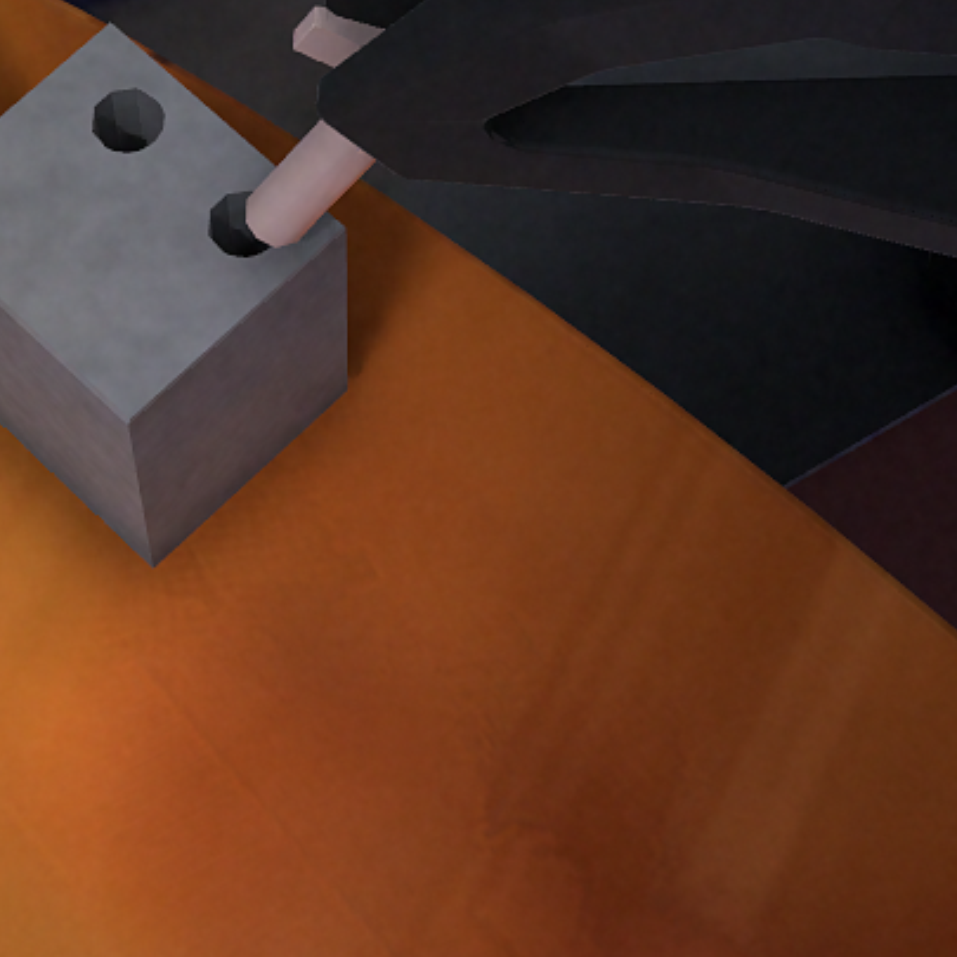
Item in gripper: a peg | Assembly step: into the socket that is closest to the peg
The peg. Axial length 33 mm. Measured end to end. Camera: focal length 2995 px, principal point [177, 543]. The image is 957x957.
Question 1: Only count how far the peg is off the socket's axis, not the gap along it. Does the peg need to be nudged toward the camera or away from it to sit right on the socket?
Away from it
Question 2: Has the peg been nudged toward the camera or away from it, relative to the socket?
Toward it
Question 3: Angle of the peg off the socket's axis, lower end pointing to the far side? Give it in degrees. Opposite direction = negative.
4
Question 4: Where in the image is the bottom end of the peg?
[274, 217]
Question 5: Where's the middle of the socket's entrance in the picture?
[244, 223]
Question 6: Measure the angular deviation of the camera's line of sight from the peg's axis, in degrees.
33
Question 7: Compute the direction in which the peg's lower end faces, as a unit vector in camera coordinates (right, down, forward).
[-0.35, 0.30, 0.89]
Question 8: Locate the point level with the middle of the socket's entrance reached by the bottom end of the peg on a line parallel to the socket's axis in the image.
[275, 232]
